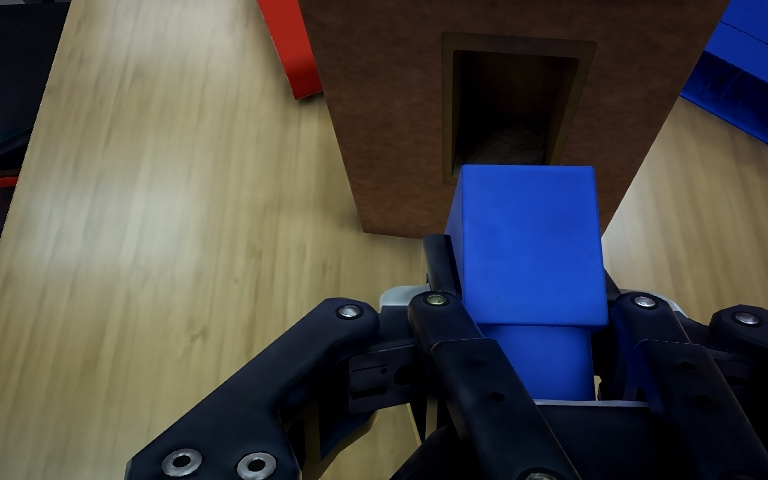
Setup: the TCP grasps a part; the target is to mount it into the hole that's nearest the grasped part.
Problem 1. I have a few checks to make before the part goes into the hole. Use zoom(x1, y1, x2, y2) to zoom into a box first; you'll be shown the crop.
zoom(318, 30, 768, 480)
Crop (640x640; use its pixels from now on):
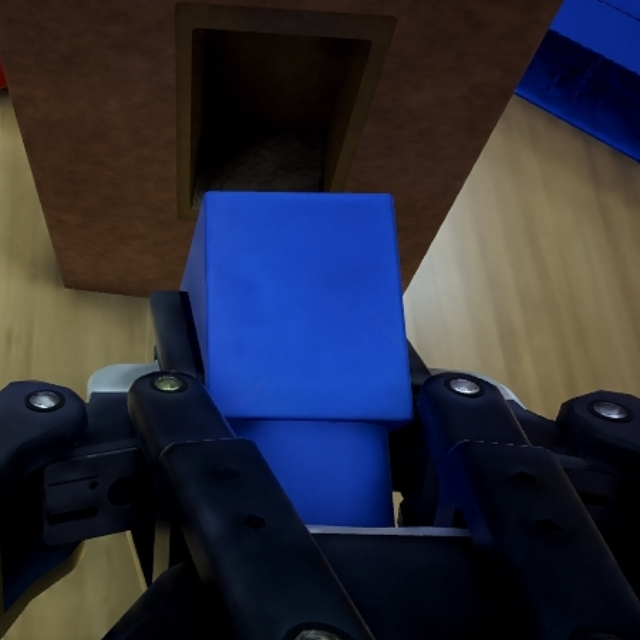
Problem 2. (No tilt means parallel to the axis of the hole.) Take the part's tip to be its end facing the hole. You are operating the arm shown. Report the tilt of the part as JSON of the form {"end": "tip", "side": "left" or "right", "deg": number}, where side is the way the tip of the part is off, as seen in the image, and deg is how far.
{"end": "tip", "side": "left", "deg": 8}
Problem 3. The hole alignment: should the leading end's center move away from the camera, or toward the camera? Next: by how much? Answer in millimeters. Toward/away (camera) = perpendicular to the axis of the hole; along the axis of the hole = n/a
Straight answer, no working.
0.7 mm away
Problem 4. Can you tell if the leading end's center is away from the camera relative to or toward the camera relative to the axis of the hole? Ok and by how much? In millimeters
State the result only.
0.7 mm toward
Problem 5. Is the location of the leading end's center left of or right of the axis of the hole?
right
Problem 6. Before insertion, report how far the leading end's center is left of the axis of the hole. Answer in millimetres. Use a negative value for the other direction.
-2.7
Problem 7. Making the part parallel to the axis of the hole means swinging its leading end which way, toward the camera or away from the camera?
away
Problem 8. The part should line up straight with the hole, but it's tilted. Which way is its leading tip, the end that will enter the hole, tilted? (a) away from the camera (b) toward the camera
b
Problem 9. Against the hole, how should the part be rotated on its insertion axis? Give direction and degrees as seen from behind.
Anticlockwise 5°
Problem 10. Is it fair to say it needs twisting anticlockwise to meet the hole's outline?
Yes
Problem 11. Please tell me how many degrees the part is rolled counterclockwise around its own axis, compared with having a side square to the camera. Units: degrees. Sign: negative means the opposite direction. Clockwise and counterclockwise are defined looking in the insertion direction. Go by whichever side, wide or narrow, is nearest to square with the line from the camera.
-11
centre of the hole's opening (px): (265, 138)
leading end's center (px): (265, 259)
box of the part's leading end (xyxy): [174, 190, 394, 309]
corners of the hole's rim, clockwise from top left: (191, 27), (373, 40), (320, 221), (189, 208)
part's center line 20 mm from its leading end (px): (269, 356)
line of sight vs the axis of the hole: 54°
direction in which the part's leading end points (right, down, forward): [0.02, -0.95, 0.32]
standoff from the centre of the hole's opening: 29.8 mm
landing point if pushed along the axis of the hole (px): (278, 137)
